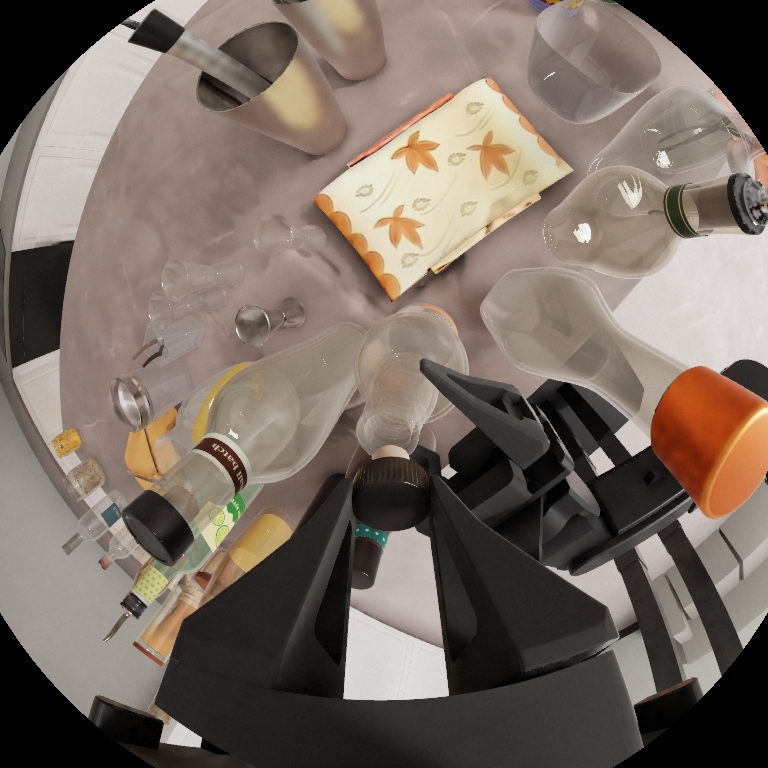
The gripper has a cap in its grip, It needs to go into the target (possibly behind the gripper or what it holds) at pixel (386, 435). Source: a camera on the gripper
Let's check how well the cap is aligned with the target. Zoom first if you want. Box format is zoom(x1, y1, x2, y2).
zoom(300, 380, 450, 530)
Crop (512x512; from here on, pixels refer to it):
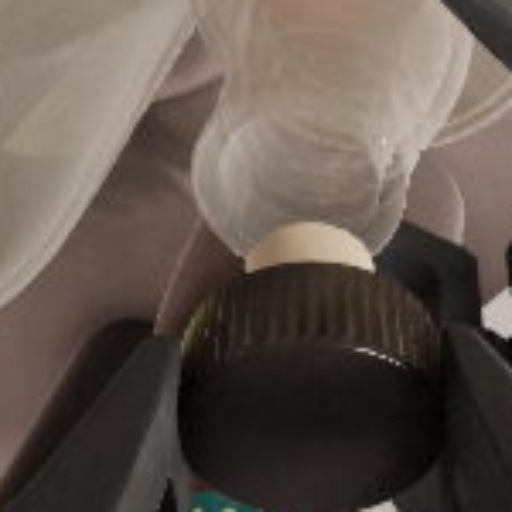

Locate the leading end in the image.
(308, 268)

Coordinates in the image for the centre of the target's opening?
(295, 189)

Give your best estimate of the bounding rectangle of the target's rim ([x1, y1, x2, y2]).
[214, 113, 378, 259]

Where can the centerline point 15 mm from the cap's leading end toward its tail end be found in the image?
(310, 356)

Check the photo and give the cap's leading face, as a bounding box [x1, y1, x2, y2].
[244, 217, 372, 314]

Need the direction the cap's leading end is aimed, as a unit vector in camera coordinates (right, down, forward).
[0.00, -0.44, 0.90]

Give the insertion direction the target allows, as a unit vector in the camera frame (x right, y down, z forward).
[0.19, -0.35, 0.92]

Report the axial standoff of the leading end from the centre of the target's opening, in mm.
19 mm

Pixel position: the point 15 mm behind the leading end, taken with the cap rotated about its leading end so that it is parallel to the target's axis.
(284, 344)

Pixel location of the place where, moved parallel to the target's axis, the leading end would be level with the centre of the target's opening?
(333, 188)

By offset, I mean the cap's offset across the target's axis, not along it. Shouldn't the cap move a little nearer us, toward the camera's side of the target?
No

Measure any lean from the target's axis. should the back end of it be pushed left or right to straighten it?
left

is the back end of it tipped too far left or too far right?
right

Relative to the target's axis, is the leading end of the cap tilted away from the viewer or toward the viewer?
Toward

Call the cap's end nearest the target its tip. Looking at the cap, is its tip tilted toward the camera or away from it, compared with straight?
toward

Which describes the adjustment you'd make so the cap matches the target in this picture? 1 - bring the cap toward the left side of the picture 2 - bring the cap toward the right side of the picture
1

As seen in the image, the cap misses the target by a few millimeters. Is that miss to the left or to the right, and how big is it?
To the right, 5 mm
